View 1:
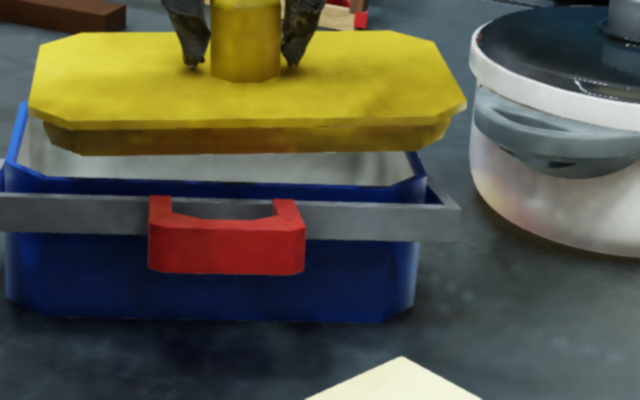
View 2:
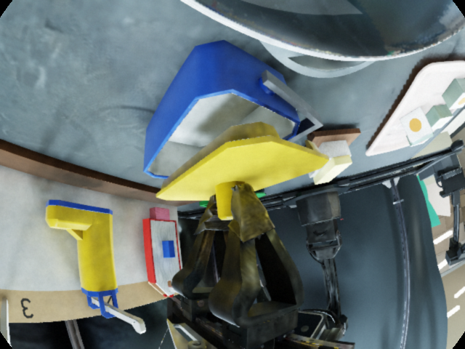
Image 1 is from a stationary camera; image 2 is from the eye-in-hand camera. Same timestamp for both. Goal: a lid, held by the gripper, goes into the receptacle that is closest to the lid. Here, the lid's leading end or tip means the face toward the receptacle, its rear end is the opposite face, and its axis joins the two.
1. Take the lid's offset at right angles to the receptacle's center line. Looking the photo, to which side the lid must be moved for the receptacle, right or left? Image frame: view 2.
Left

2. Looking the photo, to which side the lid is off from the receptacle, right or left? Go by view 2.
Right

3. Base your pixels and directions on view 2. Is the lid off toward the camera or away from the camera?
toward the camera

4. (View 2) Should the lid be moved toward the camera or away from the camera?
away from the camera

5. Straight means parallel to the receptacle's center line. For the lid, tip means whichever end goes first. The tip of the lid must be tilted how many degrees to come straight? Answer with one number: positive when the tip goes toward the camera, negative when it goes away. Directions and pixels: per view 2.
-3.1°

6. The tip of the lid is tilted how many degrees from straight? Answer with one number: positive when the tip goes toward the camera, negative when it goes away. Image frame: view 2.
+3.1°
